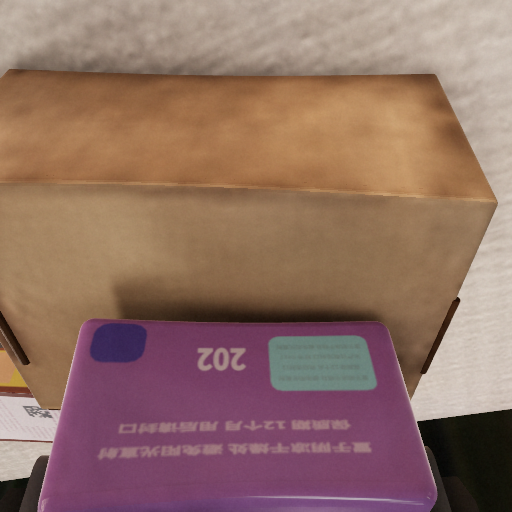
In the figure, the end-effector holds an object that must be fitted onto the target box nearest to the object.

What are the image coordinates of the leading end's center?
(238, 387)
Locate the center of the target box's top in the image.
(209, 335)
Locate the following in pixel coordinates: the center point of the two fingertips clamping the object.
(237, 471)
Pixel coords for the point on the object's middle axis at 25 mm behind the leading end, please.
(238, 483)
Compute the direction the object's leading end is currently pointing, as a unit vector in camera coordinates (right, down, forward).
[-0.03, -0.67, 0.74]
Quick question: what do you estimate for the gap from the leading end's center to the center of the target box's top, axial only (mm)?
5.1 mm
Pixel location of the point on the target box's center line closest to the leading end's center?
(206, 352)
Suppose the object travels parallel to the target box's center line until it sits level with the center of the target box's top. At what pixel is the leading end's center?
(239, 370)
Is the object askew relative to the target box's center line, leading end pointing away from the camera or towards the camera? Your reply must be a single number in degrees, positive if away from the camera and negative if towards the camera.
+3.1
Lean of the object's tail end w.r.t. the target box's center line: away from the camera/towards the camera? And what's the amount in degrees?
Towards, 3.1°
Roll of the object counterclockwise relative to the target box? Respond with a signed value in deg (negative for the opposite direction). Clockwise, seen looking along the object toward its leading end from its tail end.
-0.9
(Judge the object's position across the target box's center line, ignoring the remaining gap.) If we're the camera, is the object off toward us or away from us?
away from us
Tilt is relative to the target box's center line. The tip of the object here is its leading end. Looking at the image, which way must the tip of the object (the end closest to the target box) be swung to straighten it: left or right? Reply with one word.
right
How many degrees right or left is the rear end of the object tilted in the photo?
4.8° right.
